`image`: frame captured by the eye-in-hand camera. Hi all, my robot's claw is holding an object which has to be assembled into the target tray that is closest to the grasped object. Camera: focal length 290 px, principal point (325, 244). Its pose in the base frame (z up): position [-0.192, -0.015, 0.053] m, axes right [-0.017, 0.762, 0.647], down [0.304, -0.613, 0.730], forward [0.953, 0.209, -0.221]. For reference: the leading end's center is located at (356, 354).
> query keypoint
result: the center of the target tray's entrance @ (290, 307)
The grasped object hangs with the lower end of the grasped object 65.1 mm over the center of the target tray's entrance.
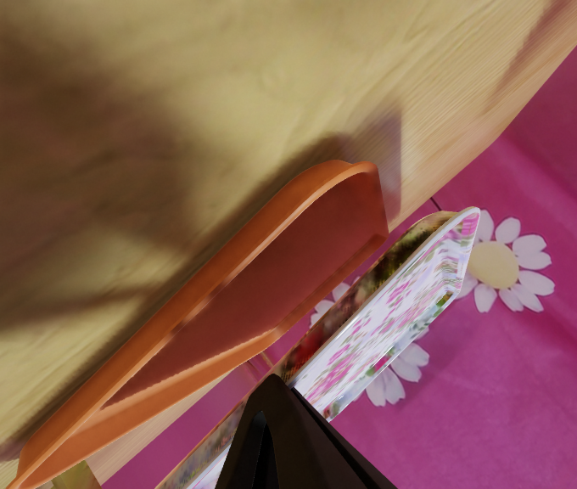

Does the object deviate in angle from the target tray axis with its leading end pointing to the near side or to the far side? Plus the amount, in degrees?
15° to the far side
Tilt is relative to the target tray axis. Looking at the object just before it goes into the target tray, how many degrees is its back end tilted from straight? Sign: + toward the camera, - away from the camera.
+15°
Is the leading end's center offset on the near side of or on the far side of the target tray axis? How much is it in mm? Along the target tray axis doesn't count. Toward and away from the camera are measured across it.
Hard to tell from this view: probably between 5.0 mm to the near side and 20.0 mm to the far side. I'd look again from closer, or from another side.
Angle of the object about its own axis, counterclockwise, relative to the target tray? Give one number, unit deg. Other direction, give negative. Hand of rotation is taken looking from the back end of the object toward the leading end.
-2
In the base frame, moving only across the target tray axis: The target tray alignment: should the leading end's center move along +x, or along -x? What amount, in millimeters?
Can't tell exactly from this view: somewhere between 9.0 mm -x and 16.0 mm +x. I'd look again from closer, or from another side.
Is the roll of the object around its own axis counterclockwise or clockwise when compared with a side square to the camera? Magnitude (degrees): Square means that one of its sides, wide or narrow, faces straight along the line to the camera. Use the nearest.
14° counterclockwise
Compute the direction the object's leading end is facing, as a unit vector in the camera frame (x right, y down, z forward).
[-0.62, -0.63, 0.46]
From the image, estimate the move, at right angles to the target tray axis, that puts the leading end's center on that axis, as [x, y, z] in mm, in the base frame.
[-1.7, -18.2, 0.0]
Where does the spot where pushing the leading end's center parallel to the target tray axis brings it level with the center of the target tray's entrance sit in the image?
(306, 294)
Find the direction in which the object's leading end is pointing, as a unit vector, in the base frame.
[0.26, 0.01, -0.97]
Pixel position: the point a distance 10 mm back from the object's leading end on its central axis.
(364, 364)
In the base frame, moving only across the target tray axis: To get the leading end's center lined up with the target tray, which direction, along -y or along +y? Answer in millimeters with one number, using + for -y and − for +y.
18.2
